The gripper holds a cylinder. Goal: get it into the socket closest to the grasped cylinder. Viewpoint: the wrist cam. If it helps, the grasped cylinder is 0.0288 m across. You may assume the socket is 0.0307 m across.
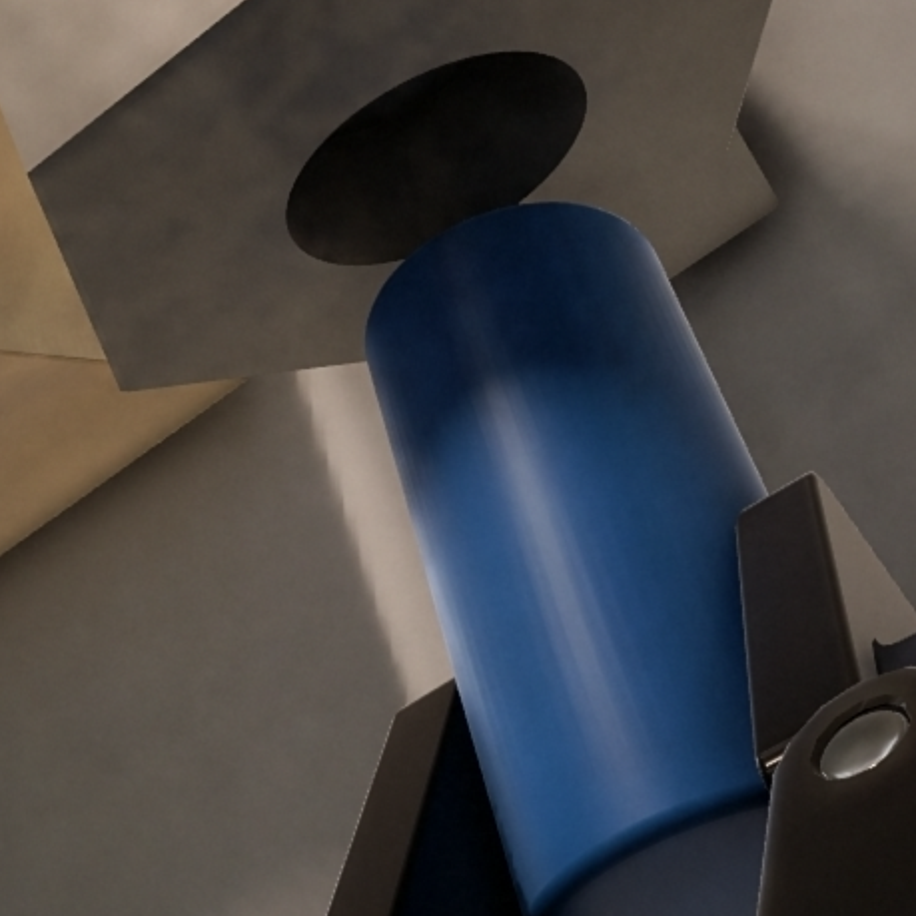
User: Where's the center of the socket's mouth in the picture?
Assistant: [439, 165]
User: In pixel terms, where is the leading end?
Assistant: [511, 310]
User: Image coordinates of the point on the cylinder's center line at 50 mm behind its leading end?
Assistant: [690, 793]
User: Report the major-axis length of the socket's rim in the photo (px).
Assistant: 330 px
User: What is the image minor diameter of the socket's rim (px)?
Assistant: 165 px
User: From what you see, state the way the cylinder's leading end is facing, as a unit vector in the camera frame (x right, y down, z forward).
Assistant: [-0.25, -0.73, 0.64]
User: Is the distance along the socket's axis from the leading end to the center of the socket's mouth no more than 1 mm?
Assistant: No
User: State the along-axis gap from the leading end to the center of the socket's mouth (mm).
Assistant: 13.4 mm
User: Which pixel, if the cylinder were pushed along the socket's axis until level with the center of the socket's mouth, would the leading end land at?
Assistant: [452, 198]
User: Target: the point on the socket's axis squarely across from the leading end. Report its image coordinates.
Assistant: [501, 280]
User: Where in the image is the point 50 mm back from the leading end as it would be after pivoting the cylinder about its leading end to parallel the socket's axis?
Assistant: [777, 805]
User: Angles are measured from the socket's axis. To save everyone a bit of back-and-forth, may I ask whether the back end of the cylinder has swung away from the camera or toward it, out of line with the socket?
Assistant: Toward
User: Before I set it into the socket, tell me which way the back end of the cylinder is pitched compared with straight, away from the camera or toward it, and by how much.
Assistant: Toward the camera by 17°
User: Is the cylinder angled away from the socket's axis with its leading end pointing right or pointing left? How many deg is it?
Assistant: Right, 6°
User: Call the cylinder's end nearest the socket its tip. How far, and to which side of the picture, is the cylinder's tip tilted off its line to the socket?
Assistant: 6° to the right
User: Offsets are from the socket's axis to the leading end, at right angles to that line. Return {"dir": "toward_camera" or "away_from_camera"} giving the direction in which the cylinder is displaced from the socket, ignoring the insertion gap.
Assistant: {"dir": "away_from_camera"}
